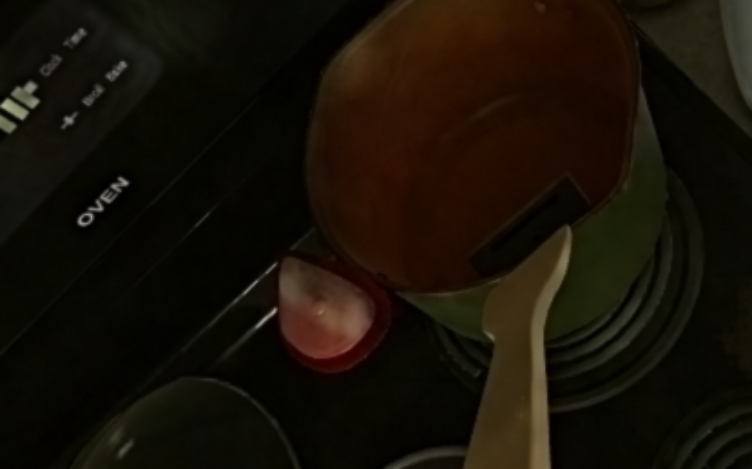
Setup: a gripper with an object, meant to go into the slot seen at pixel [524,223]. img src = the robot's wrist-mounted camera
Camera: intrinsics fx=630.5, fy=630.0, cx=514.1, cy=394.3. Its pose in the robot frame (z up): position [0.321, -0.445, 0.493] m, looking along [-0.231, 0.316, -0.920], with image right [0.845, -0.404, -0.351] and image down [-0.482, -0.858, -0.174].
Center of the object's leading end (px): (528, 258)
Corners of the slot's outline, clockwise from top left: (489, 247), (556, 192), (560, 197), (493, 252)
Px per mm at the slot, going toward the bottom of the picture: 1.6
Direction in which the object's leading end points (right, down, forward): [0.05, -0.44, 0.90]

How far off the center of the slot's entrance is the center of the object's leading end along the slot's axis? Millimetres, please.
Unclear from nearly end-on: about 57 to 101 mm. A look from the side would help.
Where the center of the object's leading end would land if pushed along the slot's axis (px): (535, 228)

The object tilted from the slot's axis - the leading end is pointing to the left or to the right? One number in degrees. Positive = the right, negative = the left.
-1

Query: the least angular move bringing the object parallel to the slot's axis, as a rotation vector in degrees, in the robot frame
[-2, 0, 0]

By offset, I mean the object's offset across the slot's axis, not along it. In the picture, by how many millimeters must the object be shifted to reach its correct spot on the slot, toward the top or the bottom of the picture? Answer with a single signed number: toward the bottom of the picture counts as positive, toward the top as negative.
-3.7 mm

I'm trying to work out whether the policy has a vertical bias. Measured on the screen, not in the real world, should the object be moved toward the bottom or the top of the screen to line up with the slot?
Top

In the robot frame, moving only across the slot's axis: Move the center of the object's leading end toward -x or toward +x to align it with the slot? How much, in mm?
4.4 mm -x

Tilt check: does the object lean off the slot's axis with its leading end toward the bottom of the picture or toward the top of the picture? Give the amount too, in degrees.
1 degree up

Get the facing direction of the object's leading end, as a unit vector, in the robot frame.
[0.05, 0.64, -0.77]
